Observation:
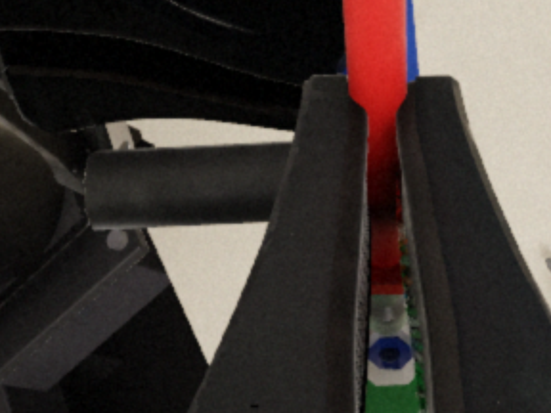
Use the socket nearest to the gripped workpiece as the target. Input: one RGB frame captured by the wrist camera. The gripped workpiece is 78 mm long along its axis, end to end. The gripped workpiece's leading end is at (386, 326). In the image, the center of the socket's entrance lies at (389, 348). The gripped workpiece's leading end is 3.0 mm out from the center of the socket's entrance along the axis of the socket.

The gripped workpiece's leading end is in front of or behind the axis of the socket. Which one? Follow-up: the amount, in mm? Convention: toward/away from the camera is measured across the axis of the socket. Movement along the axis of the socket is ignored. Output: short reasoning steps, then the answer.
Leading end at (386, 326), socket at (389, 348)
Gap along the axis ≈ 3.0 mm
Pushed straight in, it lands at (387, 336)
Its miss has a component of 11.9 px away from the viewer
Scale that way ≈ 6.51 px/mm
Offset = 11.9 / 6.51 = 1.8 mm
=> Behind, 1.8 mm
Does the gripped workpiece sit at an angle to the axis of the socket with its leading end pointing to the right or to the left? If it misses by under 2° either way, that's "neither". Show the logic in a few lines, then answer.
Leading end at (386, 326)
50 mm back along its center line: (378, 108)
If it were straight, that would be at (372, 111)
The difference has a component of 6.0 px to the right
At about 8.95 px/mm, that's 6.0 / 8.95 = 0.7 mm
Its tail end leans asin(0.7 / 50) = 1° that way, so its leading end points to the left
=> neither
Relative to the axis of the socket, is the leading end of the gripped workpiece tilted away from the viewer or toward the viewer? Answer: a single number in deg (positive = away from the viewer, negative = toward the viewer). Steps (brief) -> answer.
Leading end at (386, 326)
50 mm back along its center line: (378, 108)
If it were straight, that would be at (372, 111)
The difference has a component of 3.0 px away from the viewer
At about 7.1 px/mm, that's 3.0 / 7.1 = 0.4 mm
Its tail end leans asin(0.4 / 50) = 0° that way
=> 0
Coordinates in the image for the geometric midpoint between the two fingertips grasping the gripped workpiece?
(381, 135)
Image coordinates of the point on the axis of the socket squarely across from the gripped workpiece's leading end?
(389, 338)
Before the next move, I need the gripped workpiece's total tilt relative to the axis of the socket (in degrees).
1°
